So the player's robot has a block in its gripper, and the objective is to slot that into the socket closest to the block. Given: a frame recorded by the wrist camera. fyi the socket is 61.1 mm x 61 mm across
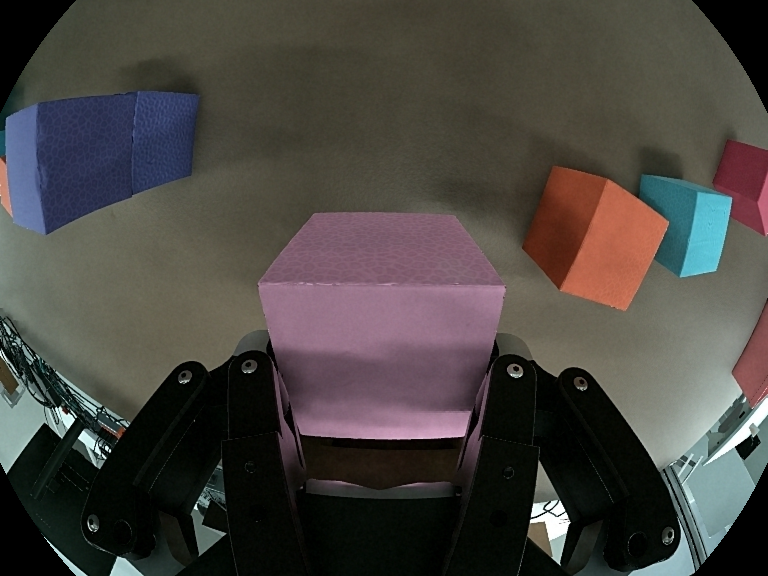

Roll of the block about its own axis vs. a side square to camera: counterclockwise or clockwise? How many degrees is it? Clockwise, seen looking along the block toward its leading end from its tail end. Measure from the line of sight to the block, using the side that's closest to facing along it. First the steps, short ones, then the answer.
Across its leading end, its midline runs from [314, 378] to [452, 380]
Square to the camera, that would run from [314, 378] to [452, 379]
So it's rolled about 0°
Answer: 0°
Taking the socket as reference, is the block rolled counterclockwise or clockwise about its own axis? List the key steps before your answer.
Across its leading end, its midline runs from [314, 378] to [452, 380]
Matched to the socket, that would run from [314, 376] to [453, 381]
So it's rolled about 2° counterclockwise
Answer: counterclockwise
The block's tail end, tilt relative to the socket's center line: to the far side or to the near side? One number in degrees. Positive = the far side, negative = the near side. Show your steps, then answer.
If it were straight, the block would be seen about 42° from end-on
It's seen about 41° from end-on
Its tail end leans 42 - 41 = 1° to the near side, so its leading end points to the far side
Answer: -1
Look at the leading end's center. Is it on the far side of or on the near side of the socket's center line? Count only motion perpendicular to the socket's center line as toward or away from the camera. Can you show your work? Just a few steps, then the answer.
Leading end at [383, 380], socket at [394, 395]
Gap along the axis ≈ 17.2 mm
Pushed straight in, it lands at [383, 405]
Its miss has a component of 9.9 px to the near side
Scale that way ≈ 1.62 px/mm
Offset = 9.9 / 1.62 = 6.1 mm
Answer: near side
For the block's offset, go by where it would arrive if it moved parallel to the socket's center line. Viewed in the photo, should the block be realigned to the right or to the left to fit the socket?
Right
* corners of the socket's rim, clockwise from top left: [341, 351], [449, 353], [465, 448], [319, 445]
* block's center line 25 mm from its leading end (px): [384, 336]
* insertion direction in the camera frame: [0.01, 0.87, 0.49]
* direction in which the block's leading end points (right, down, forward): [-0.01, 0.86, 0.51]
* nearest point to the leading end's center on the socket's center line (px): [395, 370]
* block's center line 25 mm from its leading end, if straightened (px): [383, 335]
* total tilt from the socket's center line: 1°
